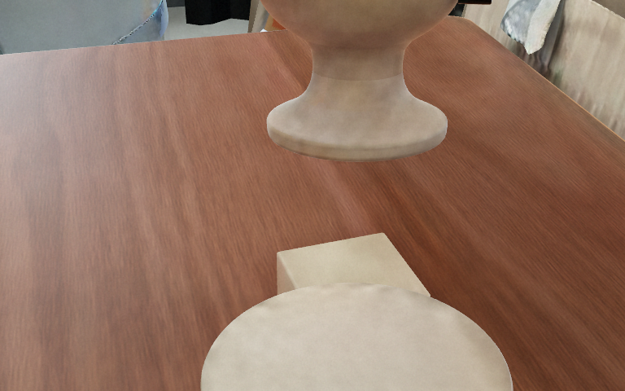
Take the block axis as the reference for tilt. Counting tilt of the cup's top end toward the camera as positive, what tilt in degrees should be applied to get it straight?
7°
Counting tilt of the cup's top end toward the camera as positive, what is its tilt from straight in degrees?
-7°
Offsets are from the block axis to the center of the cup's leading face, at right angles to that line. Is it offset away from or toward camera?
Away
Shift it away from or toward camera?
Toward
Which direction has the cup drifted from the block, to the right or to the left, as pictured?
It has drifted to the right.
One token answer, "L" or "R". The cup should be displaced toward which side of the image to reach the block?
L
